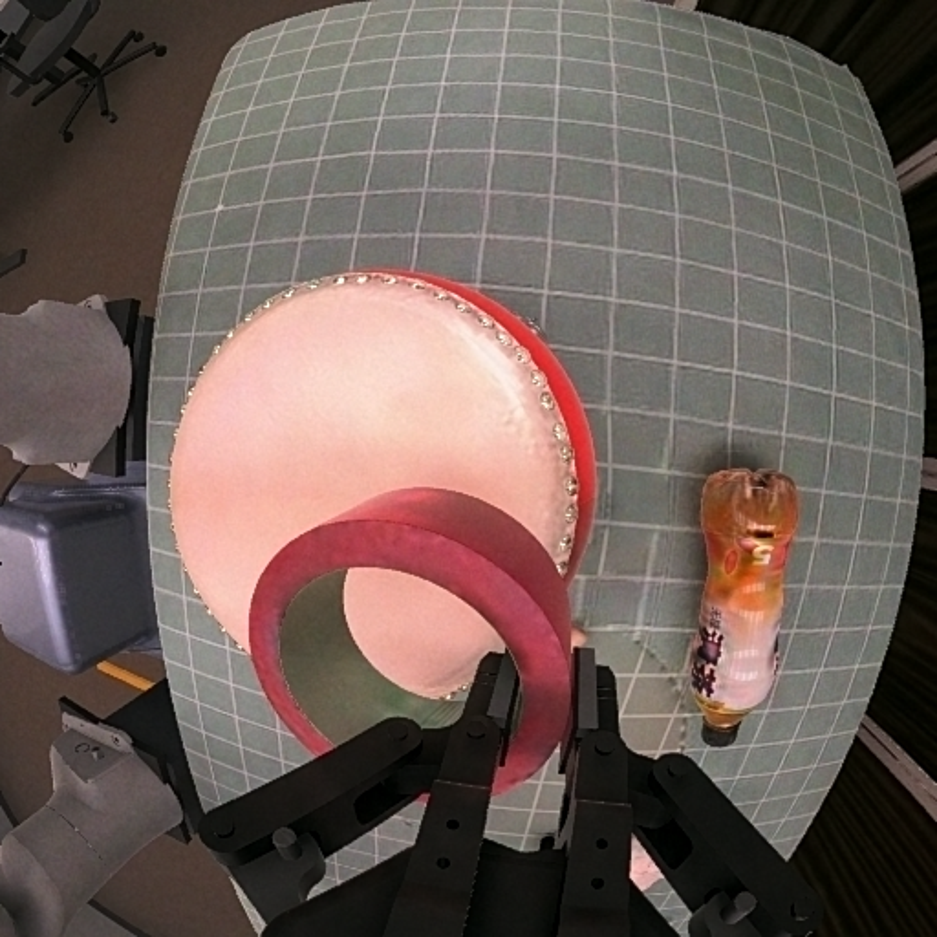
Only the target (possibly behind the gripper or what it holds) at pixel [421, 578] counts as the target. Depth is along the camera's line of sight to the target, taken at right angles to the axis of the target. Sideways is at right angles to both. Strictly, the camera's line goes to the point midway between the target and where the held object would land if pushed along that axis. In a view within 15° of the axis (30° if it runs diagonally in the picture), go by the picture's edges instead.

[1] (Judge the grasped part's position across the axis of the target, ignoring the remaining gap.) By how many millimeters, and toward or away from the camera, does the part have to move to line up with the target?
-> 3 mm toward the camera.
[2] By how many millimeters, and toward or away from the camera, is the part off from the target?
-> 3 mm away from the camera.
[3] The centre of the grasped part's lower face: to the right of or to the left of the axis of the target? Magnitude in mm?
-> 13 mm right
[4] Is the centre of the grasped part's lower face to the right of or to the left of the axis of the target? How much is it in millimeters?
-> 13 mm right
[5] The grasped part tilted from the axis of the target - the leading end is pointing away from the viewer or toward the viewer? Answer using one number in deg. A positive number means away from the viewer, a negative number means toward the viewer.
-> -7
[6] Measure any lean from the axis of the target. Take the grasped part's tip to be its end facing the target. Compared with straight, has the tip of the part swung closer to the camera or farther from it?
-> closer
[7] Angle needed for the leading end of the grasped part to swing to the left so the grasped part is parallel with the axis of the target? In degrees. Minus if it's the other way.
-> 3
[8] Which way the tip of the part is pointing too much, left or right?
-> It points too much to the right.
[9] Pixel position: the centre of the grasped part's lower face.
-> [433, 619]
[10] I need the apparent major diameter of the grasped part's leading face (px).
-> 267
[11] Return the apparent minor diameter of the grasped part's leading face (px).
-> 223
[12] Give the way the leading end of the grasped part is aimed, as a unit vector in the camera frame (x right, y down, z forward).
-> [0.21, -0.16, 0.97]
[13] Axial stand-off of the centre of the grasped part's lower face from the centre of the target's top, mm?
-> 24 mm
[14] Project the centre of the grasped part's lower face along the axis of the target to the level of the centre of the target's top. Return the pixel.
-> [443, 597]
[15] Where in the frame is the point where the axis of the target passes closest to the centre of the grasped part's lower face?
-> [408, 597]
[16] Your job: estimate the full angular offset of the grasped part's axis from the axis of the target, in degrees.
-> 7
